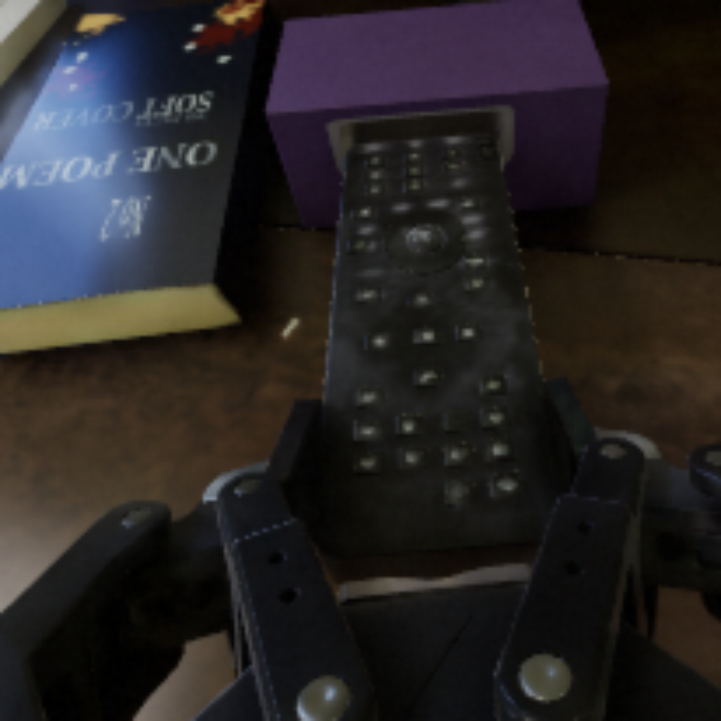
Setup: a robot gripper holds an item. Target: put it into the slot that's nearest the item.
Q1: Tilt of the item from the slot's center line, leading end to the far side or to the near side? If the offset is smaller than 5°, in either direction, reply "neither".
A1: neither

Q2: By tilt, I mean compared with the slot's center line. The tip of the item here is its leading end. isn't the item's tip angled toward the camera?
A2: no

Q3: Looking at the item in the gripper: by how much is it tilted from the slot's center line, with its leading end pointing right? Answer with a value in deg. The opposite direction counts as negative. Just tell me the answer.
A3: -0.4

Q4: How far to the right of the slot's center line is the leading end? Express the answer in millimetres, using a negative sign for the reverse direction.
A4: -0.1

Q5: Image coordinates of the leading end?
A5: (423, 158)

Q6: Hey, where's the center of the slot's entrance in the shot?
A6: (422, 143)

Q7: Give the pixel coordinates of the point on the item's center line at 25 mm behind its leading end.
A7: (425, 206)

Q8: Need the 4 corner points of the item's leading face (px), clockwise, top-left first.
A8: (350, 143), (491, 131), (492, 173), (358, 184)

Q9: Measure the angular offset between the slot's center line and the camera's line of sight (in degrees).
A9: 45.8

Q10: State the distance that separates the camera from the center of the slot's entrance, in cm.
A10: 26.3 cm

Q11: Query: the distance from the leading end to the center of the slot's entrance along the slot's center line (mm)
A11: 6.0

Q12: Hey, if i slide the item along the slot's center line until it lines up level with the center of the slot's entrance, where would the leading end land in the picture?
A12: (422, 147)
